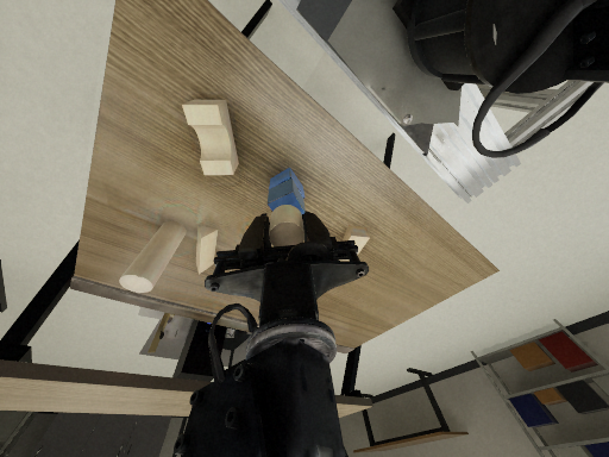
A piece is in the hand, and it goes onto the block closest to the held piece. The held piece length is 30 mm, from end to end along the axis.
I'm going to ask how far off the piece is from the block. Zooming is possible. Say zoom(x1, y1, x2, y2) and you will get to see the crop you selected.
zoom(210, 150, 330, 270)
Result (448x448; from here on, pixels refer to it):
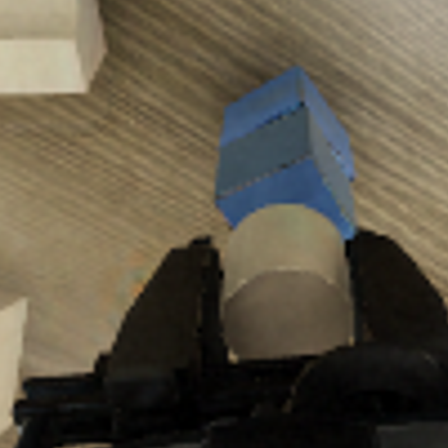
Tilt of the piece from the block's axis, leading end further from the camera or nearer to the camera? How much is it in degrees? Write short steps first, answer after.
If it were straight, the piece would be seen about 35° from end-on
It's seen about 30° from end-on
Its back end leans 35 - 30 = 5° nearer to the camera, so its leading end points further from the camera
=> further, 5°
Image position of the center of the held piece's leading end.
[286, 256]
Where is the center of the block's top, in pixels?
[286, 220]
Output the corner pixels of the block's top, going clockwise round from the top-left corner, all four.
[207, 201], [311, 152], [361, 238], [264, 280]
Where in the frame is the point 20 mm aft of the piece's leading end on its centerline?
[287, 300]
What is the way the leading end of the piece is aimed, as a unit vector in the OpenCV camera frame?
[-0.09, -0.55, 0.83]
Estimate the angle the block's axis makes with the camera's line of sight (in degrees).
33°
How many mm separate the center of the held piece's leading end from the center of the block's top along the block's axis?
15.7 mm
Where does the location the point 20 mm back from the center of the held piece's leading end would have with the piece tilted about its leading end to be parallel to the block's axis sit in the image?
[287, 306]
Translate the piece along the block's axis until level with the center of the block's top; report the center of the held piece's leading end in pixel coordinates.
[285, 222]
